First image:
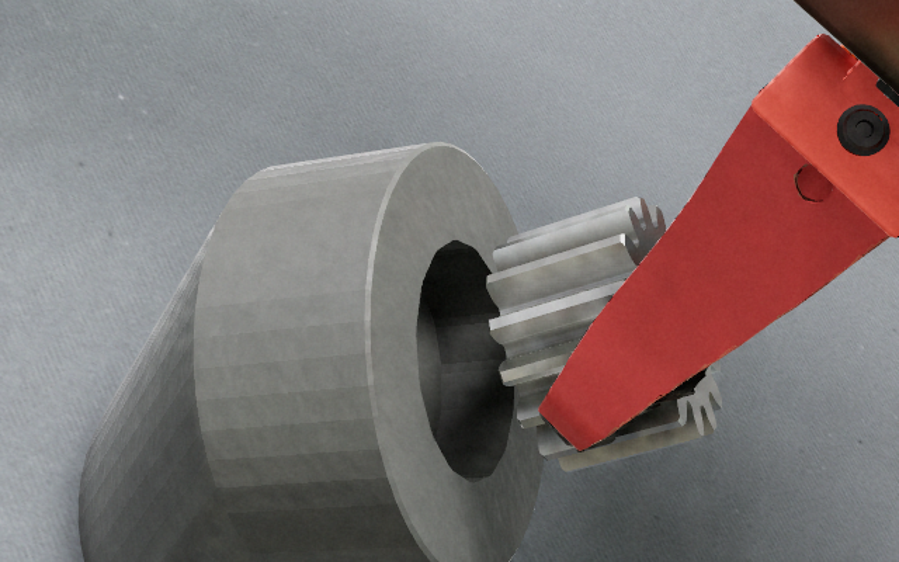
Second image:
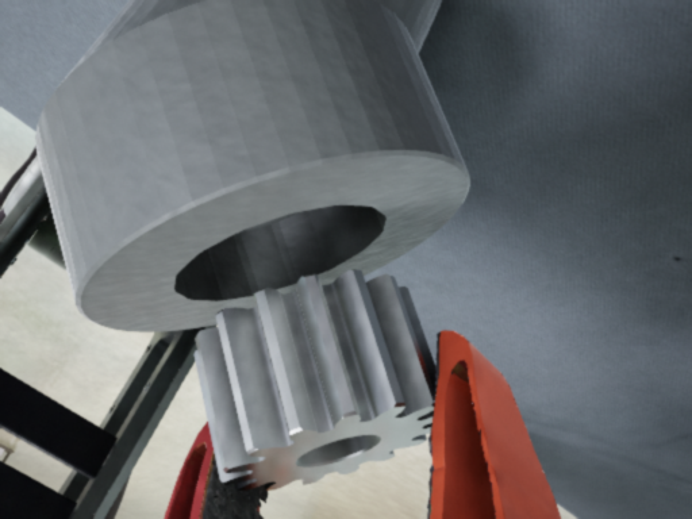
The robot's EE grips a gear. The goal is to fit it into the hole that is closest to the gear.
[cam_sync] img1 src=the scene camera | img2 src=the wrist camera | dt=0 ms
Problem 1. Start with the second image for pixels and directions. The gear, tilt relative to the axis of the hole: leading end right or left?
Right
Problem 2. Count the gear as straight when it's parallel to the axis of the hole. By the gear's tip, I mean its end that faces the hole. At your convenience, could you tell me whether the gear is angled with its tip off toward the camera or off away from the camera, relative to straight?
Away
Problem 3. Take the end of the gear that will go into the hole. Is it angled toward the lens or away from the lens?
Away from the lens
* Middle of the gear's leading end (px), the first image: (541, 354)
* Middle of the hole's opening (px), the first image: (468, 360)
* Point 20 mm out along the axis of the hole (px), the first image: (573, 351)
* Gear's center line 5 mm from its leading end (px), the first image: (567, 346)
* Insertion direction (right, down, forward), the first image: [-0.91, 0.10, 0.40]
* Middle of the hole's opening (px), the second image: (282, 256)
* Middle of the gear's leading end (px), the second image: (303, 324)
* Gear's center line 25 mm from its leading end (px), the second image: (338, 450)
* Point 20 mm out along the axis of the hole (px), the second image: (314, 352)
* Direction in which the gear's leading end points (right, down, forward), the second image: [-0.27, -0.86, 0.44]
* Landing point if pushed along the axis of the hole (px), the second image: (280, 257)
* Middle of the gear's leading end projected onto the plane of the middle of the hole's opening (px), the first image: (467, 360)
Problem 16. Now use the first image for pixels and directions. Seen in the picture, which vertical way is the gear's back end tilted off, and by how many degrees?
Up, 10°
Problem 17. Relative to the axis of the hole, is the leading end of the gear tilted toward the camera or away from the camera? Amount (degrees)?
Away, 1 degree
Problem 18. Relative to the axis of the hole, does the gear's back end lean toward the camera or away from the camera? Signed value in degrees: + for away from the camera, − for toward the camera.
-1
